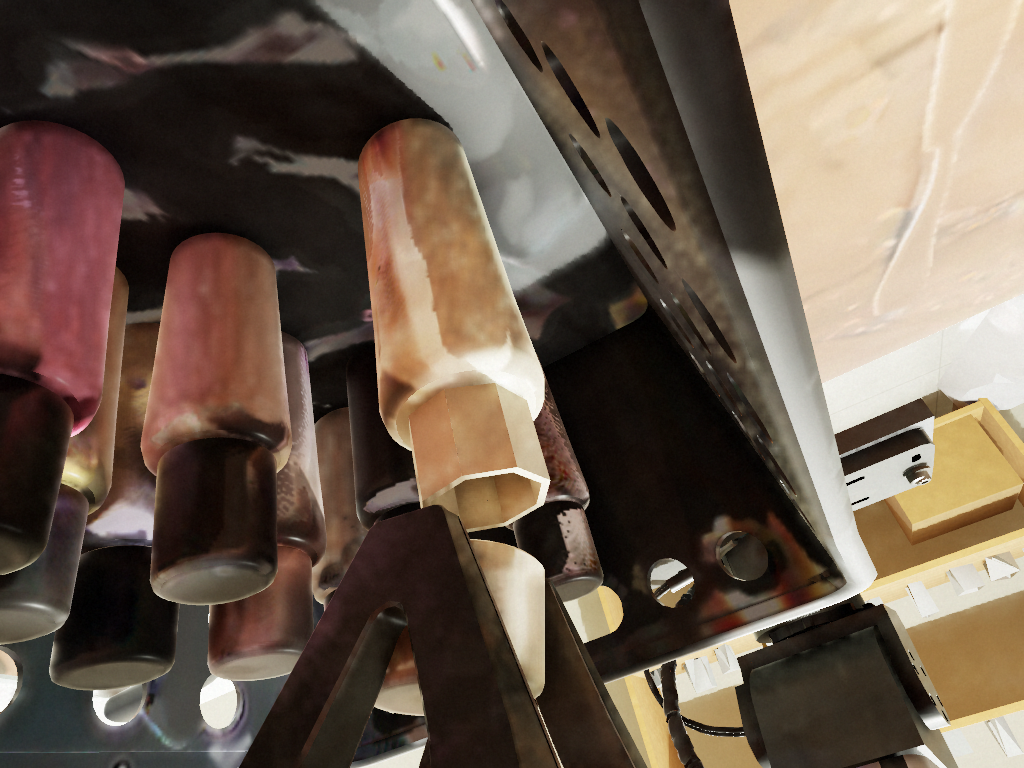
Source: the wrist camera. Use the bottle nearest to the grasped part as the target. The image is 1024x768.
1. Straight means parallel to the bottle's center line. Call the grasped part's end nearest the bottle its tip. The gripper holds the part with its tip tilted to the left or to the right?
The tip is tilted to the right.
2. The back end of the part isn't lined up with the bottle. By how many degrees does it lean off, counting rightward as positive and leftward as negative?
-12°
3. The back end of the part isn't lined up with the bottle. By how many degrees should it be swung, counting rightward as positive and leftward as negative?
+12°
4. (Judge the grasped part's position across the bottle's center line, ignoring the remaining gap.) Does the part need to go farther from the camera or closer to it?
Closer to the camera, by 6 mm.
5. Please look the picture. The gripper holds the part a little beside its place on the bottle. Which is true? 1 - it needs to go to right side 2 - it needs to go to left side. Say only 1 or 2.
1
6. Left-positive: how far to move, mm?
-6 mm
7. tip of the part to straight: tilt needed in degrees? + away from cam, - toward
-3°
